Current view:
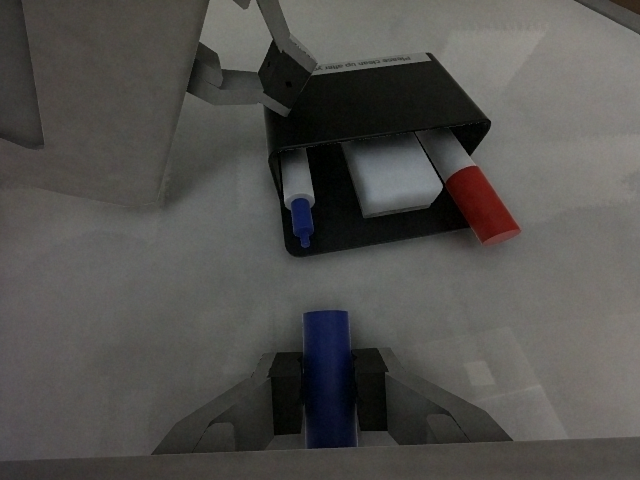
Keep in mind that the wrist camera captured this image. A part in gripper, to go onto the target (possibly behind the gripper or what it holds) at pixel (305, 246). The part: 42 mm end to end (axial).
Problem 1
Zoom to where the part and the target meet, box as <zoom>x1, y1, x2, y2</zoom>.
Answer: <zoom>220, 190, 450, 420</zoom>
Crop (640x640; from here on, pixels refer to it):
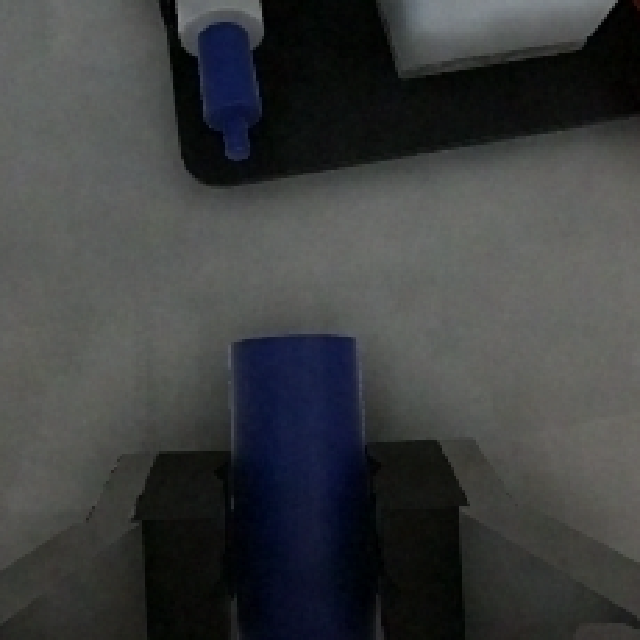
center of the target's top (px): (238, 156)
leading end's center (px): (293, 344)
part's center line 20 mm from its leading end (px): (300, 501)
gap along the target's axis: 35 mm
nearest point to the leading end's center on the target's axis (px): (269, 355)
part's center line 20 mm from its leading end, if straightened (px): (320, 499)
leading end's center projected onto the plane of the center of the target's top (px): (257, 134)
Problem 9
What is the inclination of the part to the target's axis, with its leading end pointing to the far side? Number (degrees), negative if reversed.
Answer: -1
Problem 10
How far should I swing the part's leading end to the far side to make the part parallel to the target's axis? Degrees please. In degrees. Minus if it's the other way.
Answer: +1
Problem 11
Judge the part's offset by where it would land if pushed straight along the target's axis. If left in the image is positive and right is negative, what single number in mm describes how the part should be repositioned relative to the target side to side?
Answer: +4 mm
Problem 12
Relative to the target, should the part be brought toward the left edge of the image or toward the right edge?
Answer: It should be brought toward the left edge.
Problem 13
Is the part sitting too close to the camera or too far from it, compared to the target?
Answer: Too close
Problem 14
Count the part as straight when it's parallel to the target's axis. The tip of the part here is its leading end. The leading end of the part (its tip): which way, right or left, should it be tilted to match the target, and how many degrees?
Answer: Left, 7°
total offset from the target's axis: 8 mm
